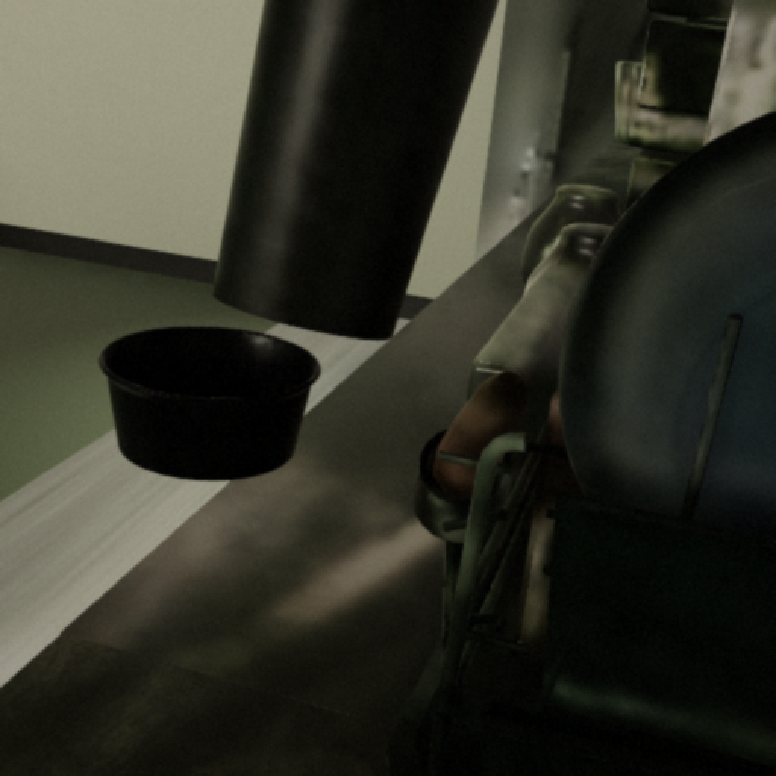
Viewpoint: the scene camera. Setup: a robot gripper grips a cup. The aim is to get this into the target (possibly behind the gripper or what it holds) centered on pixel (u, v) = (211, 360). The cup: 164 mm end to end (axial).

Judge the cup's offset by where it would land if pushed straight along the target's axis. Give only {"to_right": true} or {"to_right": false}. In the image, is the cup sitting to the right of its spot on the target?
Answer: {"to_right": true}

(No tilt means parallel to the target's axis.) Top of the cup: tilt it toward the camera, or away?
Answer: Toward

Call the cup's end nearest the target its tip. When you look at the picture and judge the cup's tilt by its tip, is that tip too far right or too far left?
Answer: The tip is too far left.

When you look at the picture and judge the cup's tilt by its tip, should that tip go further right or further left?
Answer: The tip should go further right.

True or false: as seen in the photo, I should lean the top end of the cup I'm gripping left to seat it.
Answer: True

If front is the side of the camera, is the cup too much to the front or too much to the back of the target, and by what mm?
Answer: Too much to the front, 5 mm.

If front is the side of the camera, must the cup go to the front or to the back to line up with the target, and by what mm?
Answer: To the back, 5 mm.

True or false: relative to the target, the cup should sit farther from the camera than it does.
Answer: True
